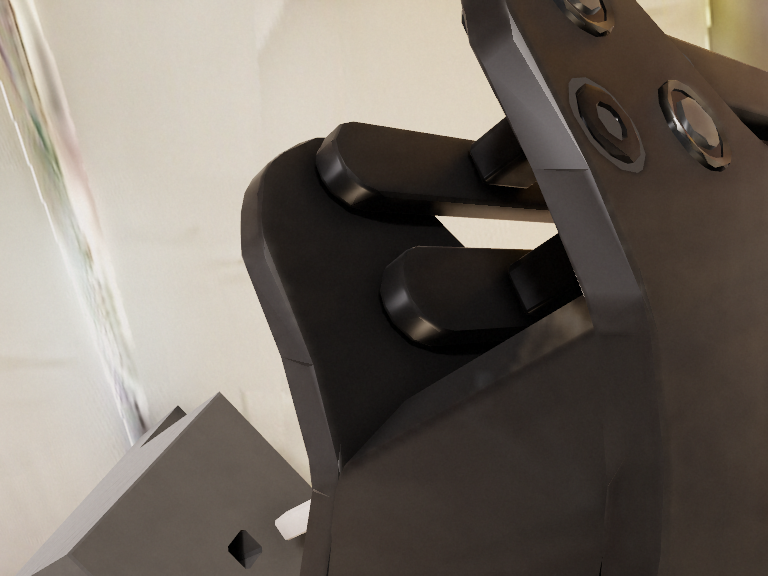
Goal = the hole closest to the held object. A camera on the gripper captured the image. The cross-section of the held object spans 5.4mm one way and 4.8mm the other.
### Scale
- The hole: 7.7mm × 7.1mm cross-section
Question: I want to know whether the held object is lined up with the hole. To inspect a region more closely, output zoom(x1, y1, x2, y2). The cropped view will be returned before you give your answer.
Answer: zoom(200, 456, 320, 576)
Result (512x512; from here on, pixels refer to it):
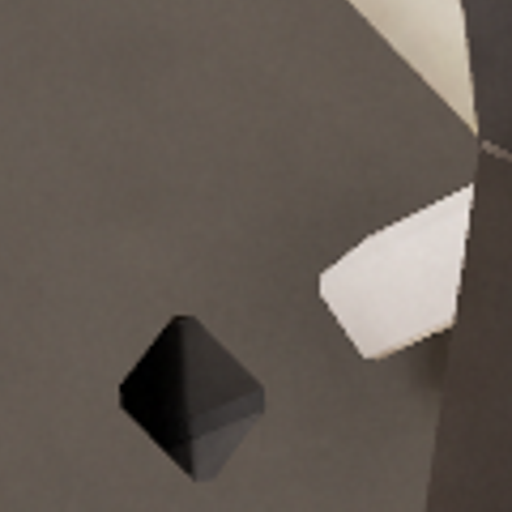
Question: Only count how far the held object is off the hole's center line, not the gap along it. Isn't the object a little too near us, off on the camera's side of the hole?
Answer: No
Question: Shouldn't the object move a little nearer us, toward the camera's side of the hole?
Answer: Yes
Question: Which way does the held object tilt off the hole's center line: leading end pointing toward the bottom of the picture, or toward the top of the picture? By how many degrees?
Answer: 1° down
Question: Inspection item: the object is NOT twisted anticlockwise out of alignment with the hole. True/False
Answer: True
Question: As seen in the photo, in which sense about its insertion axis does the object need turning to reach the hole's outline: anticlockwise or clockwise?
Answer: anticlockwise
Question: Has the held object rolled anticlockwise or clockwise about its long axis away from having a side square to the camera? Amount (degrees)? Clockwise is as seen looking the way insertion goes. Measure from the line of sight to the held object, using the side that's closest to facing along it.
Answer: 11° anticlockwise
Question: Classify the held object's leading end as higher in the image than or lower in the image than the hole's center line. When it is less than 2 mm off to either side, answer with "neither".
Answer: neither
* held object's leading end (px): [371, 298]
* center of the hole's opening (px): [193, 397]
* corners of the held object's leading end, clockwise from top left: [313, 281], [374, 233], [429, 315], [369, 366]
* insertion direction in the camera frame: [-0.59, 0.41, 0.69]
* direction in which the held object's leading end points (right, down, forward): [-0.56, 0.43, 0.71]
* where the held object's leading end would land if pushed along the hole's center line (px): [213, 369]
